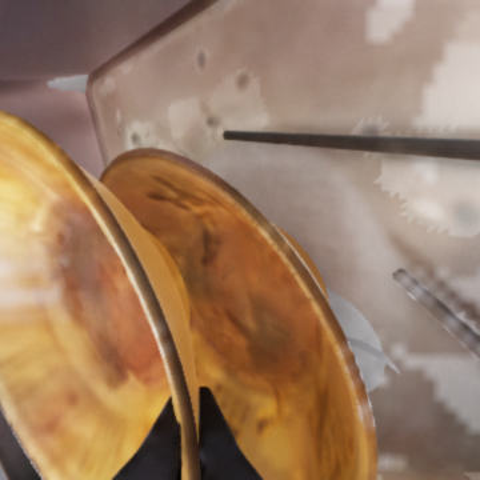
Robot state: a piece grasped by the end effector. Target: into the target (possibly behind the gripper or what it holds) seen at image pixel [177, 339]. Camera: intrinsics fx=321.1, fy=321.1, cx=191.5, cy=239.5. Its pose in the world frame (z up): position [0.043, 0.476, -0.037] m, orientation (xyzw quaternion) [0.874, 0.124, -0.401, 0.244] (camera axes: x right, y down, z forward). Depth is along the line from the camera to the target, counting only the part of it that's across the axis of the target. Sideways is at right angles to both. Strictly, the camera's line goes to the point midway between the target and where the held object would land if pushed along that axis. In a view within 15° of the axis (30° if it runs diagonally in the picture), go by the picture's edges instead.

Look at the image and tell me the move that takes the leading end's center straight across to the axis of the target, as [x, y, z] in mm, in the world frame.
[22.1, -25.6, 0.0]

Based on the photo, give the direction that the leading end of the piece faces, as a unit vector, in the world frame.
[-0.16, -0.17, -0.97]

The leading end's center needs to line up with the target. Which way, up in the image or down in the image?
Down

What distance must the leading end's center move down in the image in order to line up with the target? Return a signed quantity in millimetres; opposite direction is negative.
33.3

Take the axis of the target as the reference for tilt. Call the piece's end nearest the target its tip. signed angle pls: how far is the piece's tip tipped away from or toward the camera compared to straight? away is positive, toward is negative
+13°

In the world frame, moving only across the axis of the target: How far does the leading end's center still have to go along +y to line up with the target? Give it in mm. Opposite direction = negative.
-25.6

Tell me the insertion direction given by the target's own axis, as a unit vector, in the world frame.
[0.00, 0.00, -1.00]

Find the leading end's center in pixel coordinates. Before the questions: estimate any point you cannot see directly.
(135, 292)

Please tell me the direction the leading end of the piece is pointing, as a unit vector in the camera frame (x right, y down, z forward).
[0.63, -0.24, 0.74]

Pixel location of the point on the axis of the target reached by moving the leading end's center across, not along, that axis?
(160, 350)

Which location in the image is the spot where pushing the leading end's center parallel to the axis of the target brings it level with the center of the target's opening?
(152, 283)

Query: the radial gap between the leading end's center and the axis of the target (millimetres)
33.8 mm
